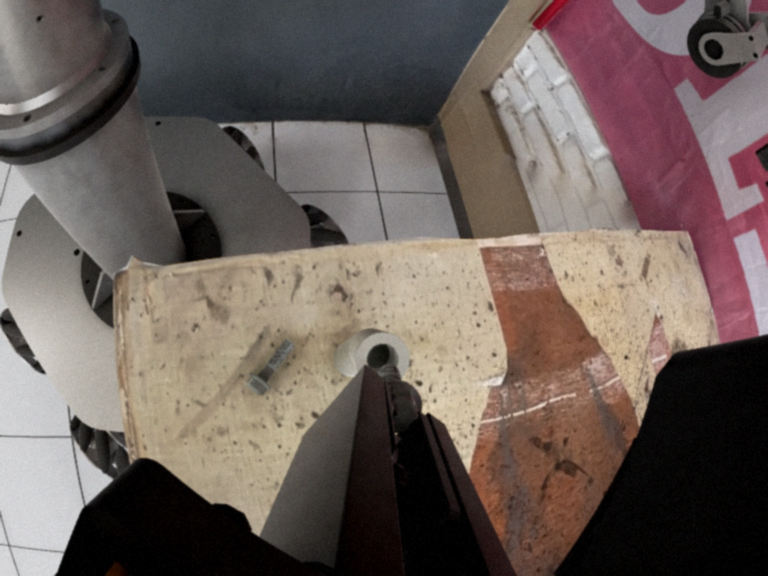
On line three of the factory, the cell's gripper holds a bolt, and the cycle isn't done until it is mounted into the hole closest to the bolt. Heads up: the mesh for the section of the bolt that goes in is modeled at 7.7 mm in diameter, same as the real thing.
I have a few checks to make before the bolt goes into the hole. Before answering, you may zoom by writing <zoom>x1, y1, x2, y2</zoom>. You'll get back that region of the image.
<zoom>330, 310, 430, 410</zoom>
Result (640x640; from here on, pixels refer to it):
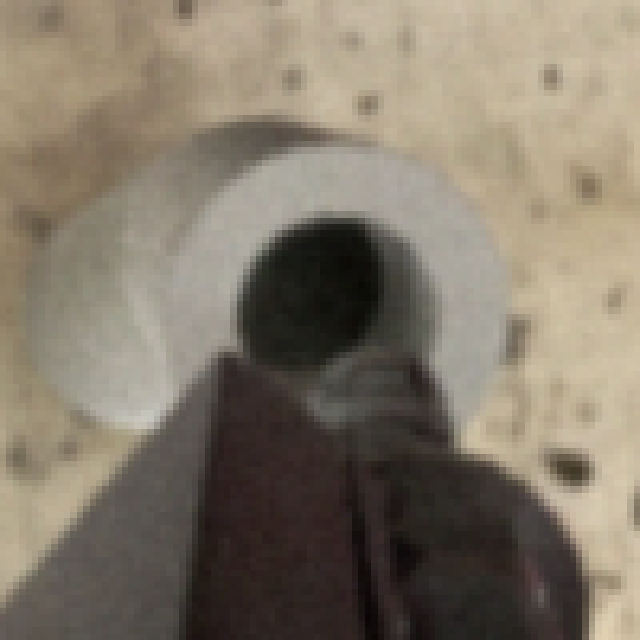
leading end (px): (376,411)
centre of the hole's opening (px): (338,316)
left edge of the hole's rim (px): (236,317)
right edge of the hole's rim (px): (439,314)
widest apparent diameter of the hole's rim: 205 px
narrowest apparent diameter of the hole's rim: 200 px
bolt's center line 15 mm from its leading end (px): (392,499)
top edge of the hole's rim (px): (338,214)
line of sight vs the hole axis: 11.0 degrees
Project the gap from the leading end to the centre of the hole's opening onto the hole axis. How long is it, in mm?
Hard to tell from nearly end-on: roughly 23 to 40 mm. A side view would settle it.
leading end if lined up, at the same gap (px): (405,368)
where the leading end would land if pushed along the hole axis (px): (313,353)
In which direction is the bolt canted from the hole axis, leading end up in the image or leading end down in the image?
up
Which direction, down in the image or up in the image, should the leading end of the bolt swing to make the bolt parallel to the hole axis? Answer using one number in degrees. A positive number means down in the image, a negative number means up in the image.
+8.3
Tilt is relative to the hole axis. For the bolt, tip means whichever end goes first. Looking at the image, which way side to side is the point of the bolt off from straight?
Right
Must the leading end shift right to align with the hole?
yes
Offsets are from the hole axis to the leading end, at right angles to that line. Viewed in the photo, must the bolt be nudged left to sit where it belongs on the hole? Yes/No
No
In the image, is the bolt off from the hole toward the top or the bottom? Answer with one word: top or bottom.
bottom
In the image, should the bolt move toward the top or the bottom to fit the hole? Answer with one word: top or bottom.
top
